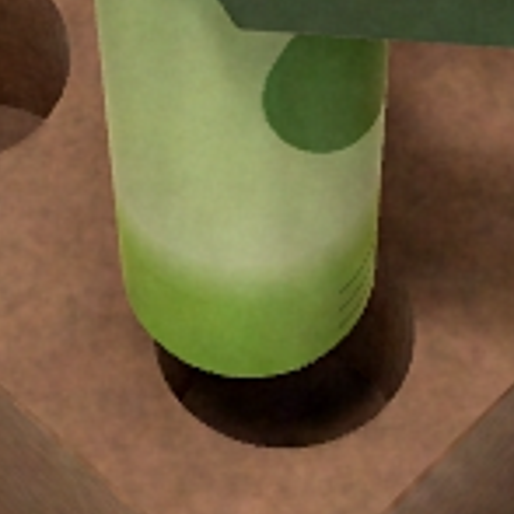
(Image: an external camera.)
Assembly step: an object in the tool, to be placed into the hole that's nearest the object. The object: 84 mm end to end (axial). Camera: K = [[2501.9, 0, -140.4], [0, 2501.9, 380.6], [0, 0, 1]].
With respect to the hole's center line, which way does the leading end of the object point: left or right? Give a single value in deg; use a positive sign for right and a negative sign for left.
-0.7
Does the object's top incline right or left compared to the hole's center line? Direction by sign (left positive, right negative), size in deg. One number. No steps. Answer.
-0.7
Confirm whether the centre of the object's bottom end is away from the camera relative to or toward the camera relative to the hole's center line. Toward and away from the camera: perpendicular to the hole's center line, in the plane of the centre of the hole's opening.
away
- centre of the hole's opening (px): (283,327)
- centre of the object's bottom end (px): (247,273)
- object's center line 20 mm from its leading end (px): (245,140)
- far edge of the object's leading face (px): (244,167)
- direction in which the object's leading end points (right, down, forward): [0.15, 0.43, 0.89]
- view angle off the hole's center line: 27.3°
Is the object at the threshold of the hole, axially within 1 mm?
no
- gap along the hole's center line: 7 mm
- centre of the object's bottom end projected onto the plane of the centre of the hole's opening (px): (249,316)
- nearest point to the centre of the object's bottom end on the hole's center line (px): (282,285)
